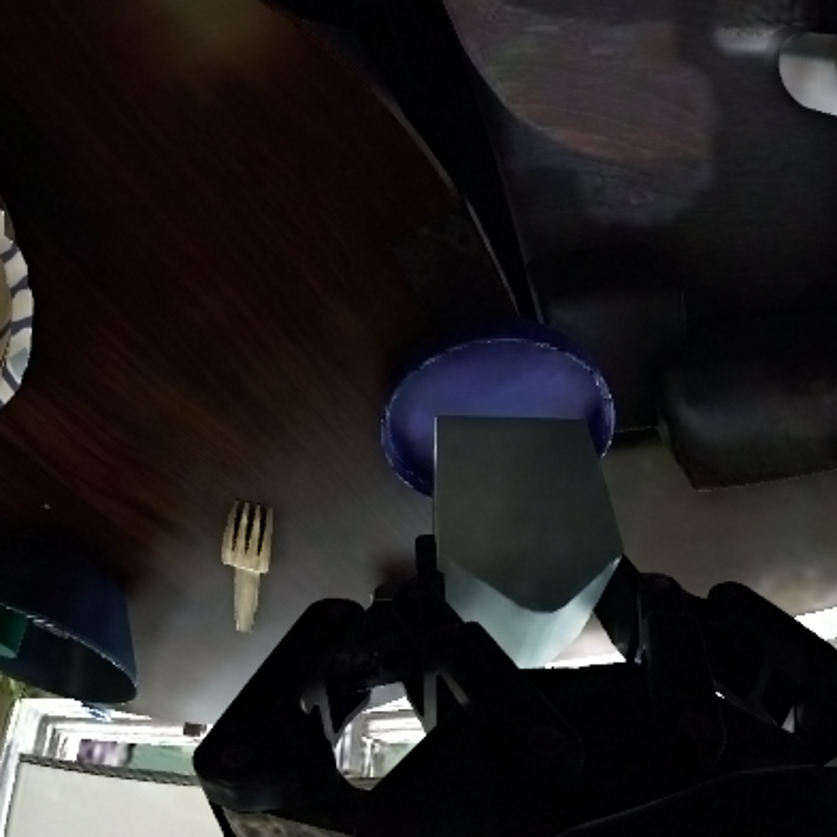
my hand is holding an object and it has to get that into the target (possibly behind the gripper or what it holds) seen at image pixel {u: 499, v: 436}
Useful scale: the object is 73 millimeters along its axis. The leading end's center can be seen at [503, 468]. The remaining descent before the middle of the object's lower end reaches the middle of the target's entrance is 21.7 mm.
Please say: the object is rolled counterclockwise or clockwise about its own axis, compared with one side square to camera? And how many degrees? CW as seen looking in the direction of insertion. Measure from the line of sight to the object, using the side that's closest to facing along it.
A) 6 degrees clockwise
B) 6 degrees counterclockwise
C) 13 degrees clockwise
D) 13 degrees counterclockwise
C
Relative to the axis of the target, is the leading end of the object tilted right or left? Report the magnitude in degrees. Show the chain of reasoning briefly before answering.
Leading end at [503, 468]
50 mm back along its center line: [520, 587]
If it were straight, that would be at [516, 587]
The difference has a component of 3.3 px right
At about 3.28 px/mm, that's 3.3 / 3.28 = 1.0 mm
Its back end leans asin(1.0 / 50) = 1° that way, so its leading end points left
So: Left, 1 degree
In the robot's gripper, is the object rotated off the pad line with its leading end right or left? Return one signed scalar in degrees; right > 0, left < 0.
1
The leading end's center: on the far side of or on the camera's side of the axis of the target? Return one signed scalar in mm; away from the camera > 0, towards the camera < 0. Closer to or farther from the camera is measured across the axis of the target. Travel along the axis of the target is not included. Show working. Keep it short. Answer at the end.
Leading end at [503, 468], target at [499, 436]
Gap along the axis ≈ 21.7 mm
Pushed straight in, it lands at [498, 429]
Its miss has a component of 7.3 px towards the camera
Scale that way ≈ 1.89 px/mm
Offset = 7.3 / 1.89 = 3.9 mm
So: -3.9
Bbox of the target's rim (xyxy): [385, 339, 609, 510]
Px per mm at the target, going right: 2.5
